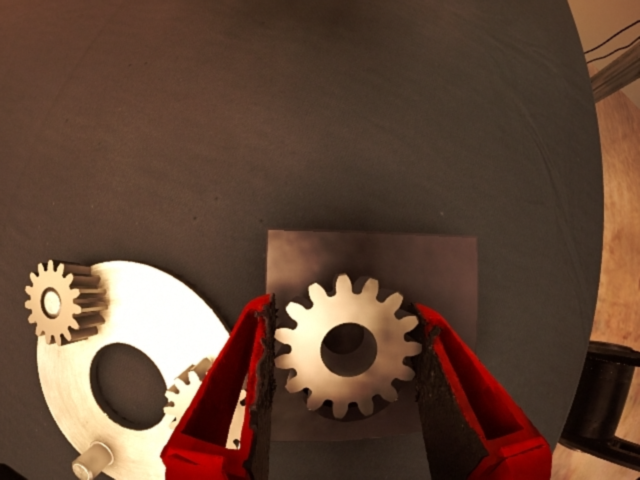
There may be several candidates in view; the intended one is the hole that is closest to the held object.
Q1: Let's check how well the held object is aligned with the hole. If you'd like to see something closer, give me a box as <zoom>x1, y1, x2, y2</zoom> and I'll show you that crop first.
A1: <zoom>130, 130, 480, 480</zoom>
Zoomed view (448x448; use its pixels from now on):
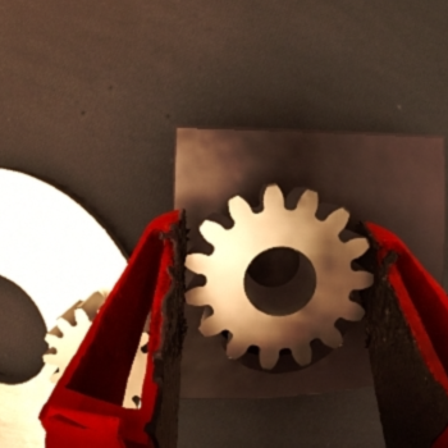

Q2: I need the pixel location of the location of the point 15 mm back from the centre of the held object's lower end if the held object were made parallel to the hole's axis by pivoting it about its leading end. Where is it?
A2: (283,270)

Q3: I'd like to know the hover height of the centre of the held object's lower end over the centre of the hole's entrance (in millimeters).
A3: 13.9

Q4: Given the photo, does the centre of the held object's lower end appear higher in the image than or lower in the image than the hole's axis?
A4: Higher

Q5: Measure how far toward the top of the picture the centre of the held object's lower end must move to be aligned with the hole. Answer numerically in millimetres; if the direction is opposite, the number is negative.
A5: -18.1

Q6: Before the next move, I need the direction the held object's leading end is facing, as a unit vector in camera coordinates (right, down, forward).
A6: [0.01, 0.11, 0.99]

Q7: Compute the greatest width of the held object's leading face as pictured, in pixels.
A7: 152

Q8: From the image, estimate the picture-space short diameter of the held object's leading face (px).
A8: 146

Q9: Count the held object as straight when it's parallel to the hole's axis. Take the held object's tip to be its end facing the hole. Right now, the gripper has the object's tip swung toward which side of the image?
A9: Right

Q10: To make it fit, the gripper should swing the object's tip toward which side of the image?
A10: Left

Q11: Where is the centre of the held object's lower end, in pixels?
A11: (272,260)

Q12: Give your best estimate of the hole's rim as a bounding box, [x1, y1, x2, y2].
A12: [211, 237, 353, 373]

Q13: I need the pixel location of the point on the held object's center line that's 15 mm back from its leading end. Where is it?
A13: (276,272)

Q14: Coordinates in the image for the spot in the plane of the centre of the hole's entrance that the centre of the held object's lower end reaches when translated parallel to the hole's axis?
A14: (264,253)

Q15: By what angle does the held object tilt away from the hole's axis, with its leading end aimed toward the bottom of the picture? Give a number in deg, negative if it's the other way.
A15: -1

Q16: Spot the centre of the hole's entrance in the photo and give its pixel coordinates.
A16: (284,308)
